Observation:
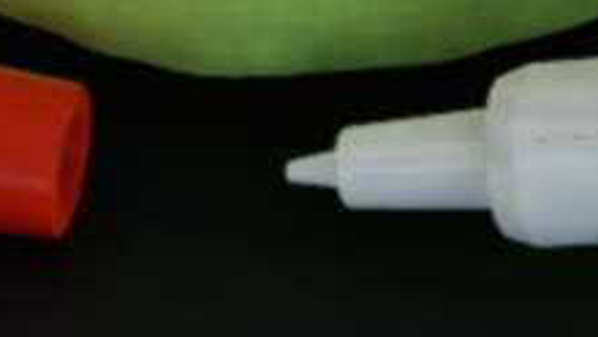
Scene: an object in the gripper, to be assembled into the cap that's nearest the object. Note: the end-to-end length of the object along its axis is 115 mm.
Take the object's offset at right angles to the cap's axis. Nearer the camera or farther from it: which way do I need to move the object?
Farther from it.

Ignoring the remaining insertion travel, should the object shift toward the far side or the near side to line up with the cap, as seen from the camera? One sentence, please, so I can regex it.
It should shift toward the far side.

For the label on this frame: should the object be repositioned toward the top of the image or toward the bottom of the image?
Bottom

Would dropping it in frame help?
Yes
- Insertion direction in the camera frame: [-0.95, -0.17, 0.25]
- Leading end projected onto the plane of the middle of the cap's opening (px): [70, 137]
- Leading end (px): [287, 171]
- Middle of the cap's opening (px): [71, 161]

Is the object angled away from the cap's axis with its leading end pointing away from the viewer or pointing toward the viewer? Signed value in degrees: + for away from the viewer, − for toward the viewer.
10
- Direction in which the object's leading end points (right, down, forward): [-0.90, 0.04, 0.43]
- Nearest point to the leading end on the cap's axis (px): [287, 196]
